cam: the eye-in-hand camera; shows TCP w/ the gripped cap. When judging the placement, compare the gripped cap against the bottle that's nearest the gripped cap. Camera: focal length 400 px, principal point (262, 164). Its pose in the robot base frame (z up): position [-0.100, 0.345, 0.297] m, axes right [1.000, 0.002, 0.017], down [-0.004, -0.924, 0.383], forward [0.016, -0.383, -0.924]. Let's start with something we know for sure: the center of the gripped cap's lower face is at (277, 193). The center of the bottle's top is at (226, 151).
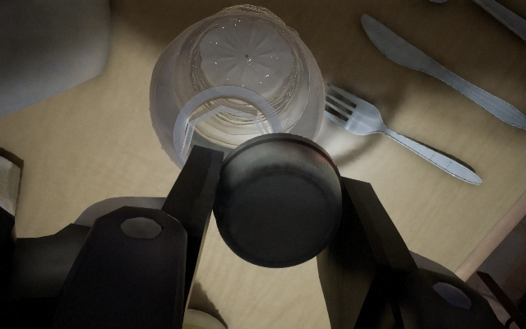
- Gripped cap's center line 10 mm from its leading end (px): (278, 216)
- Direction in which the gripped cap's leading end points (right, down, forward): [0.00, -0.40, 0.91]
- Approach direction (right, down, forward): [-0.02, -0.38, 0.92]
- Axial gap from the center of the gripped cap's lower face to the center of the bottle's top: 16 mm
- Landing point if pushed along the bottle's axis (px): (274, 166)
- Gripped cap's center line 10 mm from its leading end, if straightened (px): (279, 215)
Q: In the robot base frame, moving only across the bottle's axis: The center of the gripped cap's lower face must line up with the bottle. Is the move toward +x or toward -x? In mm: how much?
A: 13 mm -x
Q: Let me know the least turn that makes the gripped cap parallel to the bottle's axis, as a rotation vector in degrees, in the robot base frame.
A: [-1, 1, 0]
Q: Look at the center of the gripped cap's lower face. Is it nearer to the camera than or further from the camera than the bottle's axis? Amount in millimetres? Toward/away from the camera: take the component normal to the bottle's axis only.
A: 4 mm further
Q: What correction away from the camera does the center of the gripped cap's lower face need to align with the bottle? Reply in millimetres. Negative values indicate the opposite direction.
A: -4
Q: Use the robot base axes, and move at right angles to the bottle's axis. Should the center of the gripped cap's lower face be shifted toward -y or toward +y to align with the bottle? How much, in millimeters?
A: 4 mm +y
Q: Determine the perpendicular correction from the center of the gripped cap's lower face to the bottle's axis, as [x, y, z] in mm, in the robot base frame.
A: [-12.5, 4.4, 0.0]
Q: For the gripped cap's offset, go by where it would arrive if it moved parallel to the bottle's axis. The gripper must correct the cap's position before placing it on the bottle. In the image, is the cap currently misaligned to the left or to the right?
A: To the right
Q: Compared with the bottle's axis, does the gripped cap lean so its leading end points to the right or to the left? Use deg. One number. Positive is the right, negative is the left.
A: 1
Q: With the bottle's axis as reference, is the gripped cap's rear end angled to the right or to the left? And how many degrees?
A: 1 degree left
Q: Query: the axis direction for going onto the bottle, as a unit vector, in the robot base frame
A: [0.00, 0.00, -1.00]
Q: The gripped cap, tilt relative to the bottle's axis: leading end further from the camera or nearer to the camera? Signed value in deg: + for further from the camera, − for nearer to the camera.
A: -1
